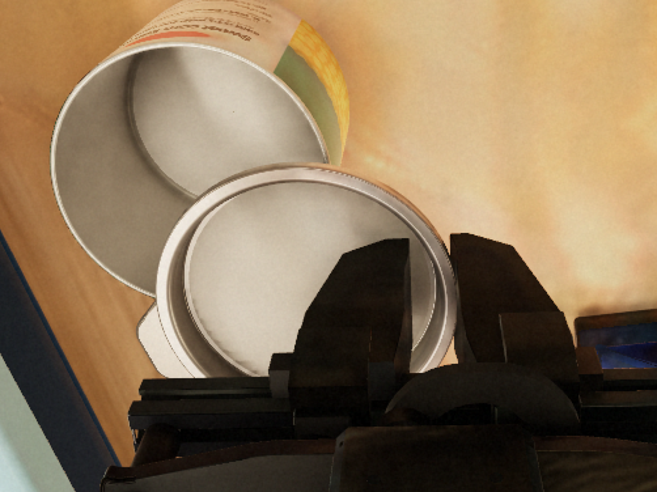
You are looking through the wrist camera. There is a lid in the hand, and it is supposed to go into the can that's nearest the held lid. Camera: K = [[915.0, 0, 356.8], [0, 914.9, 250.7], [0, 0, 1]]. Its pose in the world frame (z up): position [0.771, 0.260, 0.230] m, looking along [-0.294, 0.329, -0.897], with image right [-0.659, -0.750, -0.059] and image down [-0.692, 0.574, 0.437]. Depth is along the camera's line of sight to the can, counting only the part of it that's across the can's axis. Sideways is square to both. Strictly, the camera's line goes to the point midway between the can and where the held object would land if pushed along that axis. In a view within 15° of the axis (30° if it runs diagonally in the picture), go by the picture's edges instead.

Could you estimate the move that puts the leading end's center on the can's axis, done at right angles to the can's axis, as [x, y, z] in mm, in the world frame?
[32.0, 5.6, 0.0]
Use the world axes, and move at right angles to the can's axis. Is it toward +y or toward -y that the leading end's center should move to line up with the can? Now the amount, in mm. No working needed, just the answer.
+y, 5.6 mm
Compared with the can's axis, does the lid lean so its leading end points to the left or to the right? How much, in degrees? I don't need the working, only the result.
Left, 1 degree
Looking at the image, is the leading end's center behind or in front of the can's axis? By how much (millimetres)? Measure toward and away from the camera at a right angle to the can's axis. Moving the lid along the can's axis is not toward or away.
Behind, 9.4 mm
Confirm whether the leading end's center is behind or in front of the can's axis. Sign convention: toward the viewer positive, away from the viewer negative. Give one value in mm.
-9.4
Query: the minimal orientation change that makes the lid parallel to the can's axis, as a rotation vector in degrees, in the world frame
[1, 2, 0]
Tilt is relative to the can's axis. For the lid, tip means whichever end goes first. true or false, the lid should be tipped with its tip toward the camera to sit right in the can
false
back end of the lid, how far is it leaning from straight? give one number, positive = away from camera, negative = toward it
+2°
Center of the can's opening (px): [190, 183]
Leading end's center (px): [310, 285]
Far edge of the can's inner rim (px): [152, 294]
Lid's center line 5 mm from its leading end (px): [307, 297]
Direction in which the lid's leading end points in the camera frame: [0.05, -0.47, 0.88]
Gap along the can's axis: 5.9 mm
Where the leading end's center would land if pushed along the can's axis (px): [312, 272]
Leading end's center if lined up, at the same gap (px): [184, 194]
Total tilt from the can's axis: 2 degrees
